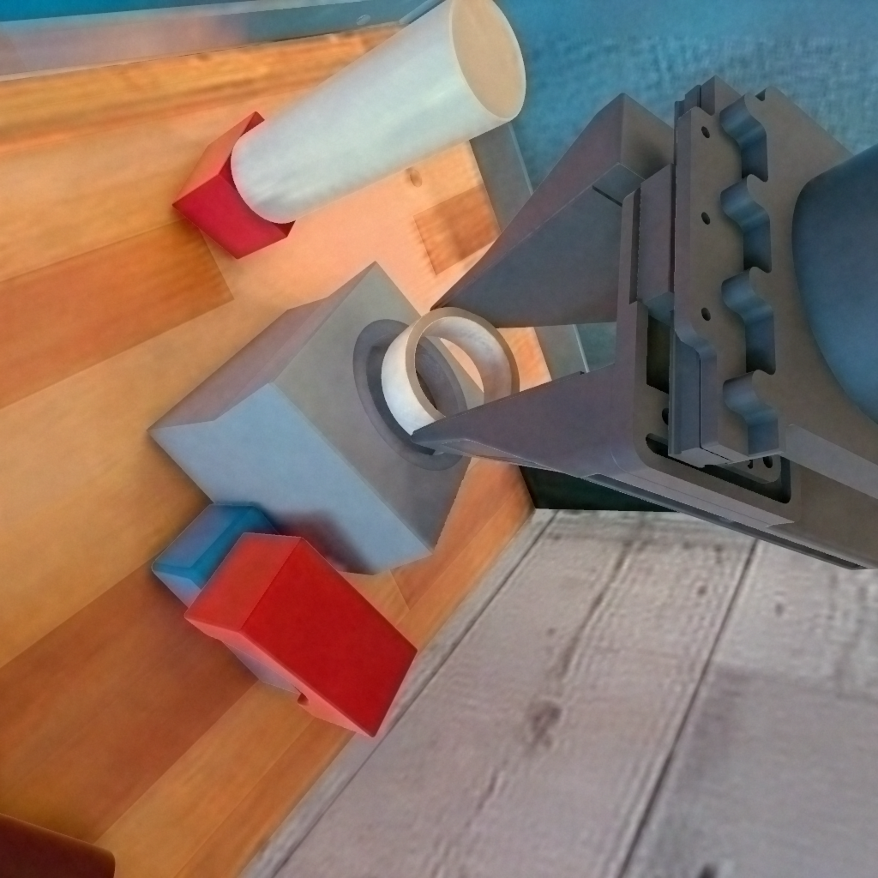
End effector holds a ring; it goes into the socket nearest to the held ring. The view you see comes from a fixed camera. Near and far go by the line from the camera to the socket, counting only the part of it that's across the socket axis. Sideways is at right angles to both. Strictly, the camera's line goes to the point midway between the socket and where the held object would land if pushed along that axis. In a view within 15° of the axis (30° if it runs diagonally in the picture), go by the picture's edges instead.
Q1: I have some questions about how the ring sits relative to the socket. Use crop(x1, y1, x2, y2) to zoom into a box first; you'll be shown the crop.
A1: crop(320, 300, 550, 530)
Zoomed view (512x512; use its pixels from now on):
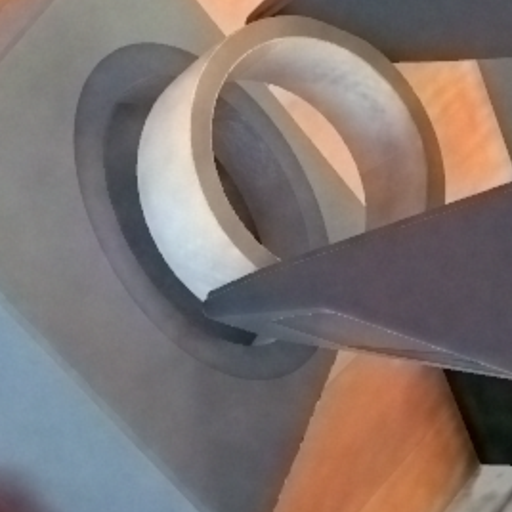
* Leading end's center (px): [266, 192]
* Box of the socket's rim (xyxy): [103, 75, 310, 345]
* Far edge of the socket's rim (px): [283, 169]
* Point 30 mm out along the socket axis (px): [376, 116]
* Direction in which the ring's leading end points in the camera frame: [-0.50, 0.24, 0.83]
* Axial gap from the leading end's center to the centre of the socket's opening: 9.5 mm
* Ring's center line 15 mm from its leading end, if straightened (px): [348, 147]
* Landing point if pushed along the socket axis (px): [217, 219]
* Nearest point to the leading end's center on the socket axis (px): [262, 180]
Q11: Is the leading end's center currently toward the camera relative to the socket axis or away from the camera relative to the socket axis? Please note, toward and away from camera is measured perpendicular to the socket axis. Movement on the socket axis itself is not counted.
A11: Toward
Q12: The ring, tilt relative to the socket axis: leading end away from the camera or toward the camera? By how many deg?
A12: Away, 20 deg
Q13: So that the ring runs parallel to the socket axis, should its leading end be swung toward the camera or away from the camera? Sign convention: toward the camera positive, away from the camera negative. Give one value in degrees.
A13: 20
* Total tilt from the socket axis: 20 deg
